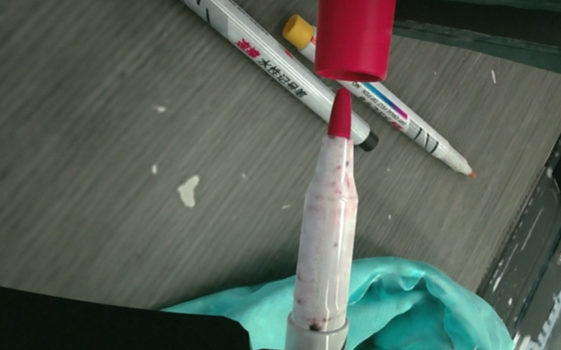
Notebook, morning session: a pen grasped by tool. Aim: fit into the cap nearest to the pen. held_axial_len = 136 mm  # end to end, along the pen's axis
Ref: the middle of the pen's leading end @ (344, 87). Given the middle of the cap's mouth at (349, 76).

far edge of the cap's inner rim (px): (349, 80)
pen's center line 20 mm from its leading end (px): (329, 221)
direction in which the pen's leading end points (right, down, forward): [0.12, -0.98, -0.17]
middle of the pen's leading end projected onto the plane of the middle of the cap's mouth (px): (345, 74)
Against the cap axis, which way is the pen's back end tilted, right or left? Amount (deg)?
1 degree left
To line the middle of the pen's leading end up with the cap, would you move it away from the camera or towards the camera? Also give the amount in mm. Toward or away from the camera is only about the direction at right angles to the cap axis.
1.9 mm away
